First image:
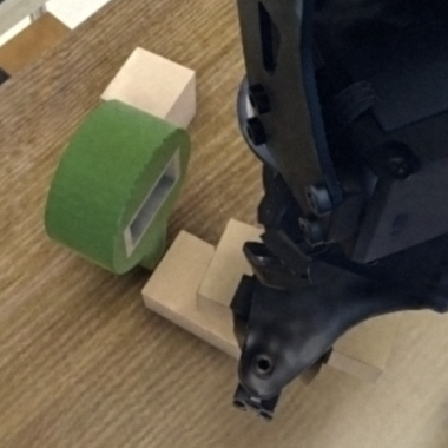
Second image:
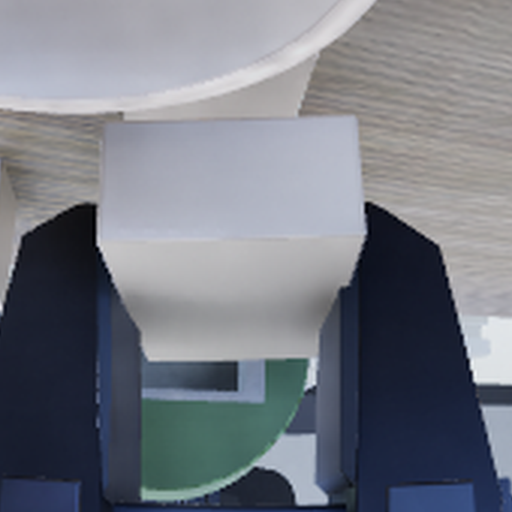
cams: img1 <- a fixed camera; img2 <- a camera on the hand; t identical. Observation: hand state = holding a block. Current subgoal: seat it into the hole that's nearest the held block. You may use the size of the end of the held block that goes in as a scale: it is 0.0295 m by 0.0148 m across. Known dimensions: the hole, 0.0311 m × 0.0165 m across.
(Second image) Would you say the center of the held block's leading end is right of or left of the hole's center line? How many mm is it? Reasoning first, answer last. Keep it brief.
Leading end at [236, 317], hole at [166, 348]
Gap along the axis ≈ 29.1 mm
Pushed straight in, it lands at [224, 355]
Its miss has a component of 58.0 px right
Scale that way ≈ 5.14 px/mm
Offset = 58.0 / 5.14 = 11.3 mm
So: right, 11.3 mm
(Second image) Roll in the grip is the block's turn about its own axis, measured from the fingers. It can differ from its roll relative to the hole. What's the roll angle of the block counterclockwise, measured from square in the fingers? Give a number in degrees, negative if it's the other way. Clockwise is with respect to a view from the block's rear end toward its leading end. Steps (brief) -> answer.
Across its leading end, its midline runs from [148, 318] to [323, 314]
Square in the fingers, that would run from [148, 316] to [324, 317]
So it's rolled about 1° counterclockwise
So: 1
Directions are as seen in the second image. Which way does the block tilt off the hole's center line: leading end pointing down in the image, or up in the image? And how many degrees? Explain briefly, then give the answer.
Leading end at [236, 317]
50 mm back along its center line: [229, 209]
If it were straight, that would be at [267, 210]
The difference has a component of 1.5 px up in the image
At about 7.77 px/mm, that's 1.5 / 7.77 = 0.2 mm
Its rear end leans asin(0.2 / 50) = 0° that way
So: 0°
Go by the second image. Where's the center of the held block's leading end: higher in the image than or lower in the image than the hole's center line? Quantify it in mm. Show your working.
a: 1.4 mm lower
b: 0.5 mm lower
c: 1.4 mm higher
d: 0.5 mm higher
Leading end at [236, 317], hole at [166, 348]
Gap along the axis ≈ 29.1 mm
Pushed straight in, it lands at [224, 355]
Its miss has a component of 6.8 px down in the image
Scale that way ≈ 4.94 px/mm
Offset = 6.8 / 4.94 = 1.4 mm
So: a
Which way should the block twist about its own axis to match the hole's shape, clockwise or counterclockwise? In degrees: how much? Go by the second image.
clockwise, 2°
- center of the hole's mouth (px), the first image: [153, 202]
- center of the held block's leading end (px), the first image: [212, 263]
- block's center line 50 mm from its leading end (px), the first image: [362, 322]
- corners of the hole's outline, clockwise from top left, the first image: [174, 156], [175, 180], [132, 247], [129, 226]
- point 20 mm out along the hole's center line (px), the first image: [204, 226]
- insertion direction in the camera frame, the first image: [-0.85, -0.40, 0.35]
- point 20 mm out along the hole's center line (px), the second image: [167, 323]
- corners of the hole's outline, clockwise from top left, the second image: [90, 304], [246, 311], [245, 391], [84, 385]
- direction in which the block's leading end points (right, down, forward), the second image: [0.07, 0.50, 0.86]
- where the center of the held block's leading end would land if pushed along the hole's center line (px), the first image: [137, 226]
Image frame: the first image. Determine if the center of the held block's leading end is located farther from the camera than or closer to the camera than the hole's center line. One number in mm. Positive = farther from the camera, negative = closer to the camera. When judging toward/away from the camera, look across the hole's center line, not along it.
-5.4
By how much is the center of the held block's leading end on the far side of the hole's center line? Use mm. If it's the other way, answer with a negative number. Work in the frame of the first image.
-5.4
